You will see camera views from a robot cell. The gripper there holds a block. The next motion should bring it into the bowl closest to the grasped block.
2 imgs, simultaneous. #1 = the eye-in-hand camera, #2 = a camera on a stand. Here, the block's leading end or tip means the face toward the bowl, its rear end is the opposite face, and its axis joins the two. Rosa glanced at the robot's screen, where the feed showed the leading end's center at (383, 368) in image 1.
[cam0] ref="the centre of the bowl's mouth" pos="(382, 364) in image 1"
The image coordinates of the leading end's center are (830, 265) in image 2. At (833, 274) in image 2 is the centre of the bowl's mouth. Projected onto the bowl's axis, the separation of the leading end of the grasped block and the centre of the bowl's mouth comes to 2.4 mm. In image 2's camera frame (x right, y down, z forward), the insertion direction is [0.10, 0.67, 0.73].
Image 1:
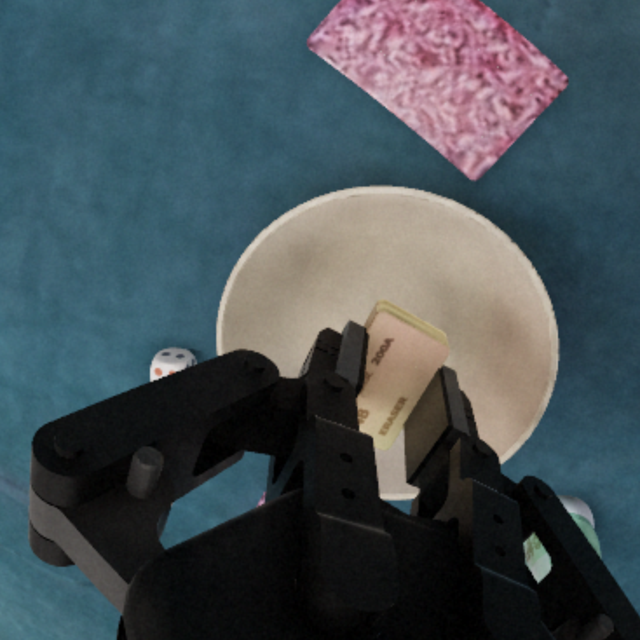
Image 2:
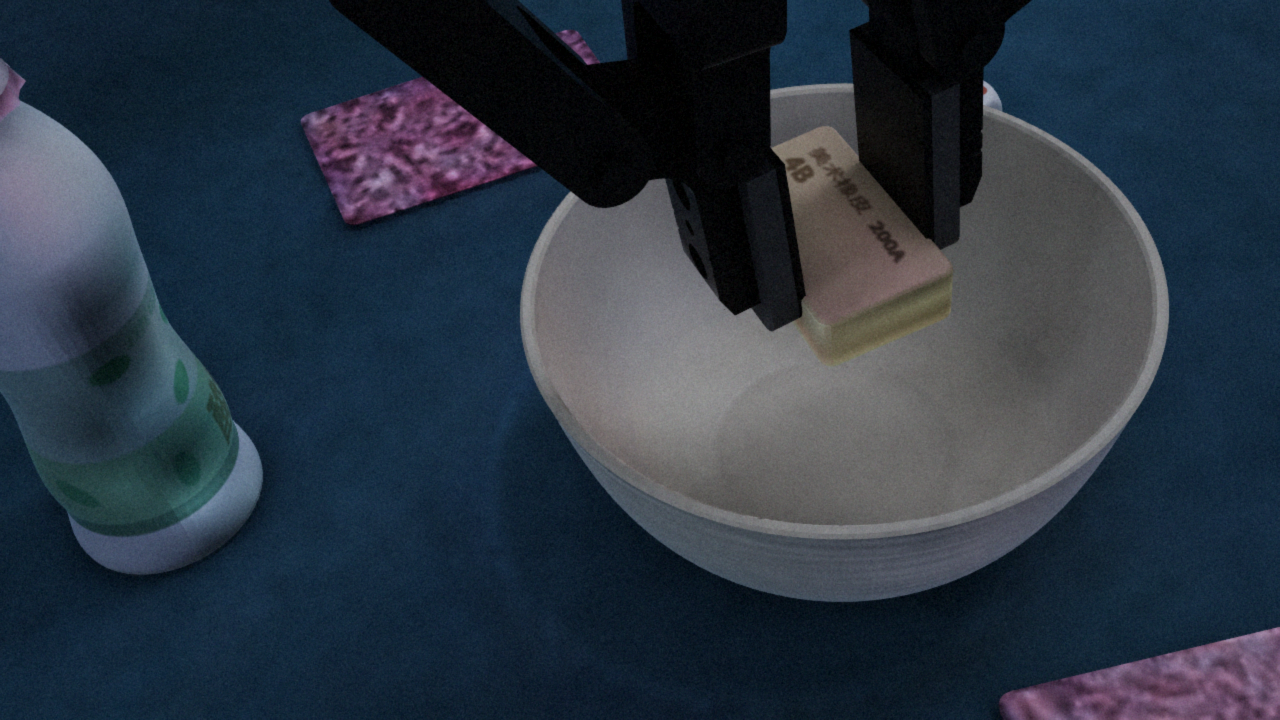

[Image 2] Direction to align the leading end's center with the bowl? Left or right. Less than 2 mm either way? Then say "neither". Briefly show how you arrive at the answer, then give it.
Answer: Leading end at (830, 265), bowl at (833, 274)
Gap along the axis ≈ 2.4 mm
Pushed straight in, it lands at (830, 275)
Its miss has a component of 3.1 px left
Scale that way ≈ 5.54 px/mm
Offset = 3.1 / 5.54 = 0.6 mm
=> neither

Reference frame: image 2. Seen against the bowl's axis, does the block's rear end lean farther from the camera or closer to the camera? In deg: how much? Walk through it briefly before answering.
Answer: If it were straight, the block would be seen about 46° from end-on
It's seen about 40° from end-on
Its rear end leans 46 - 40 = 6° closer to the camera, so its leading end points farther from the camera
=> 6° closer
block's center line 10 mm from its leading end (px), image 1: (383, 382)
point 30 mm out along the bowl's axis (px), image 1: (372, 411)
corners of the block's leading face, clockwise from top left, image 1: (379, 295), (450, 331), (387, 433), (320, 404)
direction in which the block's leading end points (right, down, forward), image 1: [0.01, -0.49, 0.87]
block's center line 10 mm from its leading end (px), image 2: (828, 229)
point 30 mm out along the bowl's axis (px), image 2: (833, 144)
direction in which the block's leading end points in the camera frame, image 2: [0.15, 0.59, 0.79]
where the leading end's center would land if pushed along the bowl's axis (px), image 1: (384, 365)
